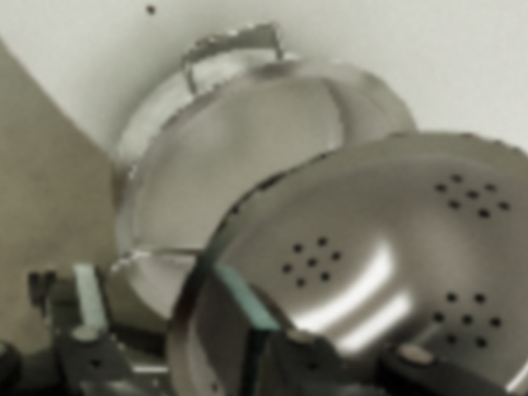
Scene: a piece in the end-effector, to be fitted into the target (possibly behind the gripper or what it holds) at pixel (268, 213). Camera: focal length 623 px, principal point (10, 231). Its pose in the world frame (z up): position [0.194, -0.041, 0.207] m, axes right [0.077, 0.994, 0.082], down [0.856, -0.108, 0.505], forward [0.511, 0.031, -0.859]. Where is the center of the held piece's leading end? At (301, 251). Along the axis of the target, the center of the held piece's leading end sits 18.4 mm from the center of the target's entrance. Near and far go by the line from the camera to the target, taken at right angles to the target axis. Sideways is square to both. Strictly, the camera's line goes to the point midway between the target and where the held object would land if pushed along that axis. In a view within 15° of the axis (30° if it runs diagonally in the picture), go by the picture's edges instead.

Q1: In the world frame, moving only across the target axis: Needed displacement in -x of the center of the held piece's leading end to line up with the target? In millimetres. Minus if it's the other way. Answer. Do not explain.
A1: 3.3

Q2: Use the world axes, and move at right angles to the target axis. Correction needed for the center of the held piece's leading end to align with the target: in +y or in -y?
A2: -y

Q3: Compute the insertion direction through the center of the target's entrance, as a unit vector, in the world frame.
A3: [0.00, 0.00, -1.00]

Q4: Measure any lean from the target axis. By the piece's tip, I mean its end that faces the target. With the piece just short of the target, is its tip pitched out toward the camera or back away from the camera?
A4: Back away from the camera

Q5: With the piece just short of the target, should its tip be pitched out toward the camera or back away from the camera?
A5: Out toward the camera

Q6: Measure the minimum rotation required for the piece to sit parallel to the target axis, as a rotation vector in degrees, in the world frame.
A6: [-4, 5, 0]
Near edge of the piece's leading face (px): (246, 190)
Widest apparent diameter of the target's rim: 296 px
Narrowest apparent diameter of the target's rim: 221 px
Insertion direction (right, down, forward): [-0.08, -0.51, 0.86]
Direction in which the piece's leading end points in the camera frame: [-0.01, -0.44, 0.90]
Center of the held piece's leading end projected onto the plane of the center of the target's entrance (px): (274, 221)
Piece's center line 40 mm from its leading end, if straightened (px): (379, 337)
